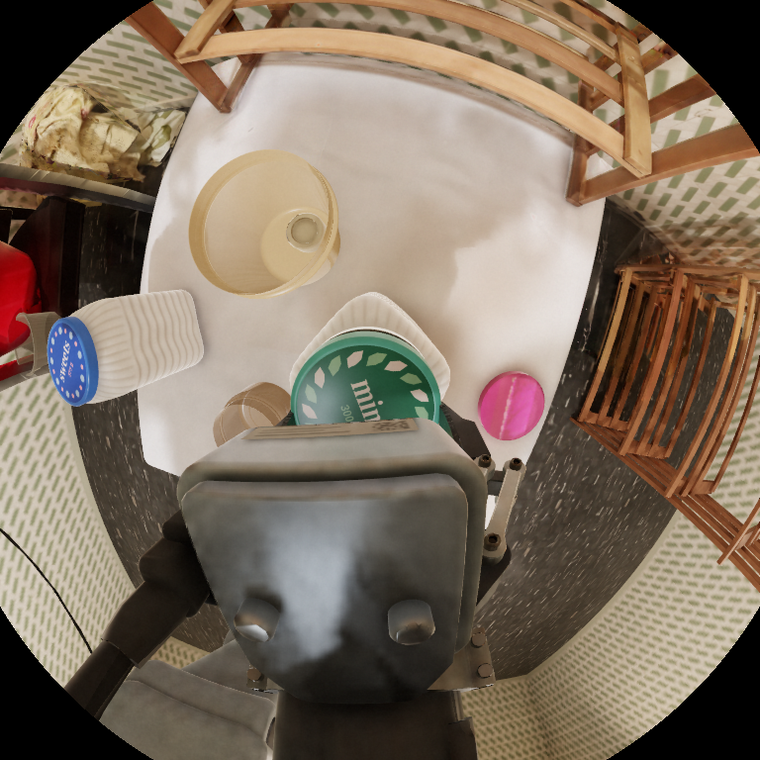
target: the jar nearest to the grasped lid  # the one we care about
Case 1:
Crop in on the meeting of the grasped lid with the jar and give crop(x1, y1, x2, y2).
crop(280, 250, 520, 490)
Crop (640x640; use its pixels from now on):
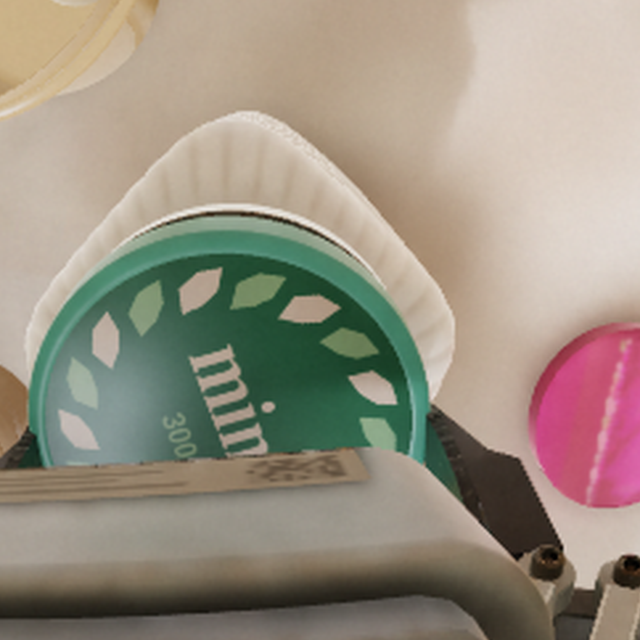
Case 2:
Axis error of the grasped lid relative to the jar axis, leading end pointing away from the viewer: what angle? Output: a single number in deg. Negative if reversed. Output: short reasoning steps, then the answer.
If it were straight, the grasped lid would be seen about 21° from end-on
It's seen about 26° from end-on
Its tail end leans 26 - 21 = 5° away from the viewer, so its leading end points toward the viewer
Final answer: -5
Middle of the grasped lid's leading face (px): (229, 408)
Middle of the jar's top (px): (232, 395)
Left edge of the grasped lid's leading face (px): (38, 386)
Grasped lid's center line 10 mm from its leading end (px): (228, 428)
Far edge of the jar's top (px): (213, 554)
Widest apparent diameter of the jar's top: 364 px
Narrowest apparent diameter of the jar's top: 343 px
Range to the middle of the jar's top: 18.9 cm
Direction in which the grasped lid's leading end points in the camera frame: [-0.01, -0.36, 0.93]
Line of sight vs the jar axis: 20°
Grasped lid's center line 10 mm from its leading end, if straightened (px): (227, 424)
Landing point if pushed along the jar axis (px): (230, 400)
